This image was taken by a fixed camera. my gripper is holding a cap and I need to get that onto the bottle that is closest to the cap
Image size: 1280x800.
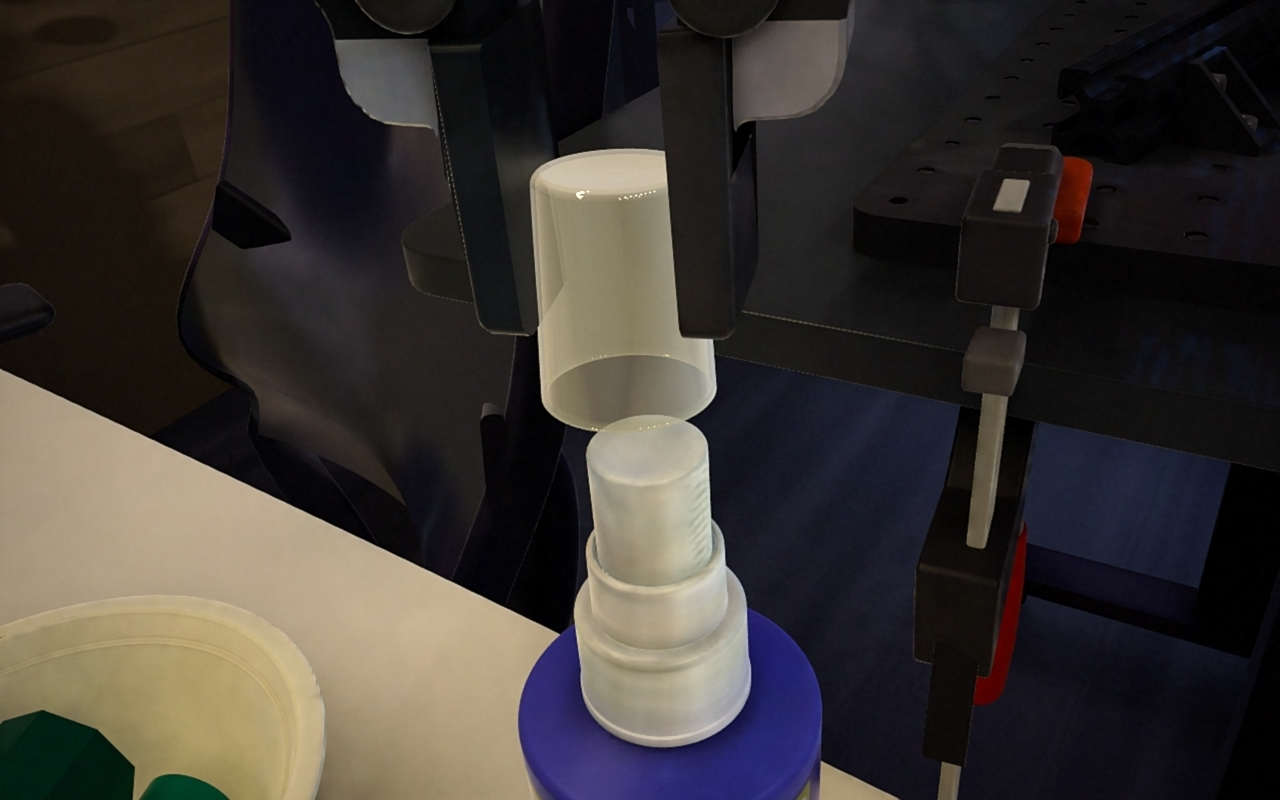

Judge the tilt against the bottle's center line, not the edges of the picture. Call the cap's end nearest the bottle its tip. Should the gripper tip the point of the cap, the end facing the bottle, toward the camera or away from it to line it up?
Away from it
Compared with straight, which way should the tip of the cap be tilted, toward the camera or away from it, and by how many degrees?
Away from the camera, 5°
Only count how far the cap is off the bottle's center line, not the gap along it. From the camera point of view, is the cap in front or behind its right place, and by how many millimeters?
Behind, 3.7 mm
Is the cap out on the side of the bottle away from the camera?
Yes
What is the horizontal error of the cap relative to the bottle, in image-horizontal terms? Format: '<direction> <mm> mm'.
left 1.7 mm
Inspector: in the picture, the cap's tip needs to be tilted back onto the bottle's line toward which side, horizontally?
Right
